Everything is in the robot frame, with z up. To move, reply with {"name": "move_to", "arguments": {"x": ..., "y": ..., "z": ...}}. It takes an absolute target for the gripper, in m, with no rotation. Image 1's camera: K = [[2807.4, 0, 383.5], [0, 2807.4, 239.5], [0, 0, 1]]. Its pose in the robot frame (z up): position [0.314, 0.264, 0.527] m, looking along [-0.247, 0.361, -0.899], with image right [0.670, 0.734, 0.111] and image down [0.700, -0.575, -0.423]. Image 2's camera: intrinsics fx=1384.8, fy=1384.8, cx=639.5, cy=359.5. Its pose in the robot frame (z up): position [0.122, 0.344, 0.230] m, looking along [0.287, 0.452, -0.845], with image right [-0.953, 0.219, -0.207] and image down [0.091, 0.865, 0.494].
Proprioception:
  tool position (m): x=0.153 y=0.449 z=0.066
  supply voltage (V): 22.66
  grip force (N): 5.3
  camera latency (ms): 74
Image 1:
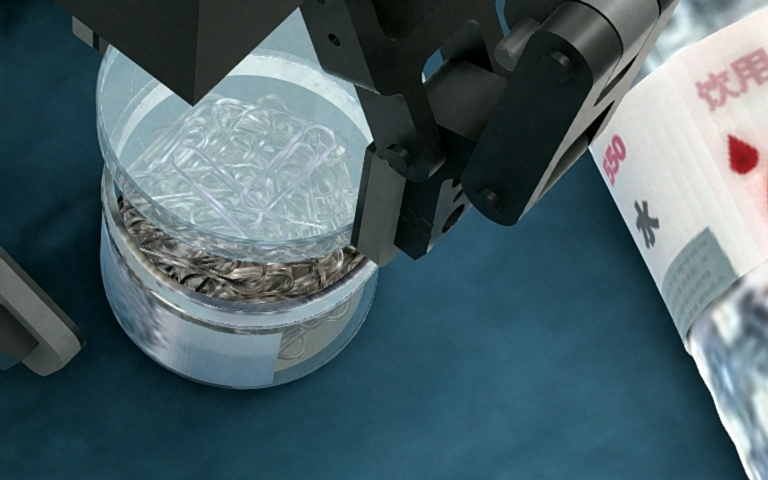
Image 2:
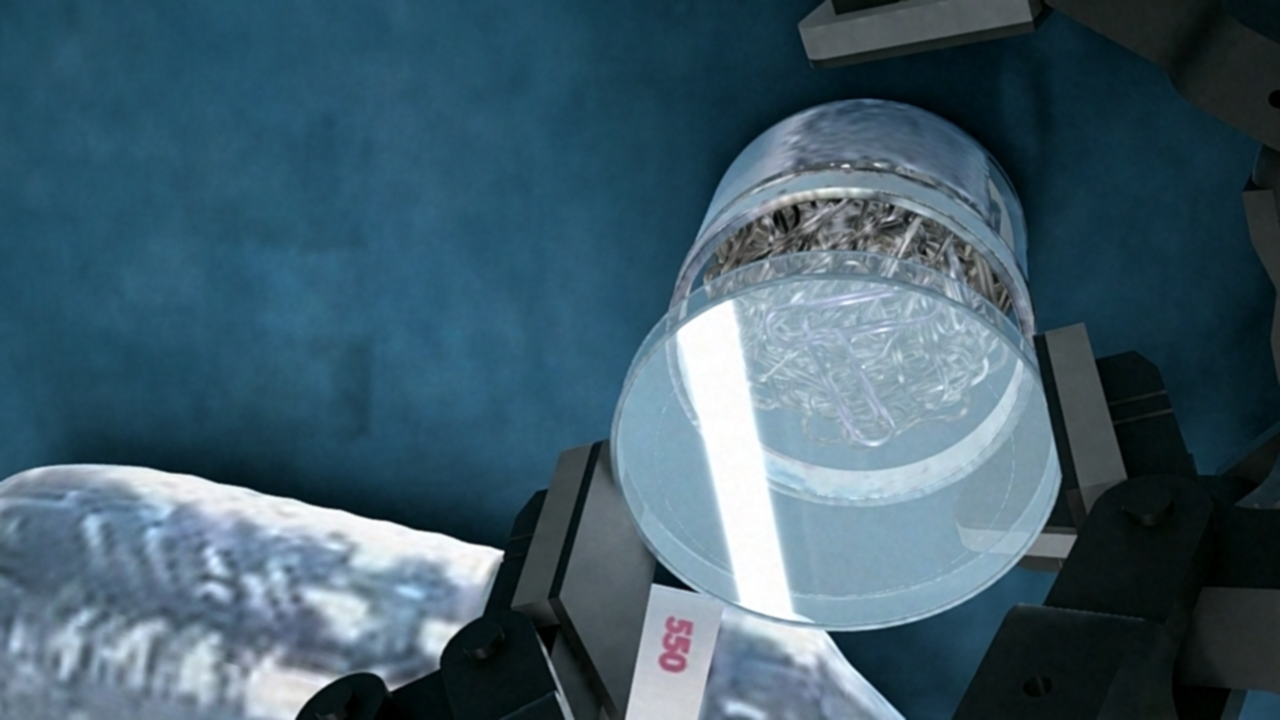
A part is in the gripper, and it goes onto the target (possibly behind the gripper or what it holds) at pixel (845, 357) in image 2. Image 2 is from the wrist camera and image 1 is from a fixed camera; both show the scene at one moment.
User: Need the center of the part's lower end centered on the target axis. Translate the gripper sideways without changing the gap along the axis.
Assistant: {"name": "move_to", "arguments": {"x": 0.153, "y": 0.449, "z": 0.066}}
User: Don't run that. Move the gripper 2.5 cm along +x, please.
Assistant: {"name": "move_to", "arguments": {"x": 0.178, "y": 0.449, "z": 0.066}}
